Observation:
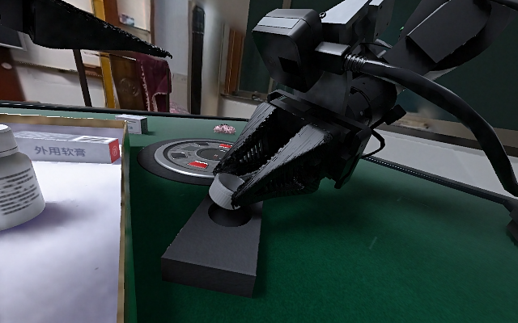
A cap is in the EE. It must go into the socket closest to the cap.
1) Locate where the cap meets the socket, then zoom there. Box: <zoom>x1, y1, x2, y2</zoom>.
<zoom>160, 130, 270, 240</zoom>
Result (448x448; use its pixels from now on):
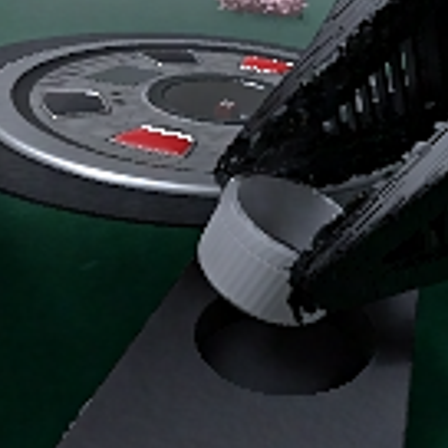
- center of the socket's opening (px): x=287, y=330
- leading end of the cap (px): x=265, y=274
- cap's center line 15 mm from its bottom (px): x=298, y=218
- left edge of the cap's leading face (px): x=196, y=246
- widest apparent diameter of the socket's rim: 182 px
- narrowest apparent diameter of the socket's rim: 116 px
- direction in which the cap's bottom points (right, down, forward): [-0.50, 0.82, 0.27]
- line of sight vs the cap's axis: 58 deg
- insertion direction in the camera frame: [-0.16, 0.93, 0.34]
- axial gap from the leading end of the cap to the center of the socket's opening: 7.5 mm
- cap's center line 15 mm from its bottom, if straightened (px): x=272, y=210
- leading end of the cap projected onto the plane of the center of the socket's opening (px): x=261, y=304
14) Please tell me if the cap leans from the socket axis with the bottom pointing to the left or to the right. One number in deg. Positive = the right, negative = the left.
-21
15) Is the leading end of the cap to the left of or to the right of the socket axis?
left
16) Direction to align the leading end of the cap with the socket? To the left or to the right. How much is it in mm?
right, 5.9 mm
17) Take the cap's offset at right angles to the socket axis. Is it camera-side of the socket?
No.
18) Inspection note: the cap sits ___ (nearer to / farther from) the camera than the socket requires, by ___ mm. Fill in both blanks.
Farther from, 8.0 mm
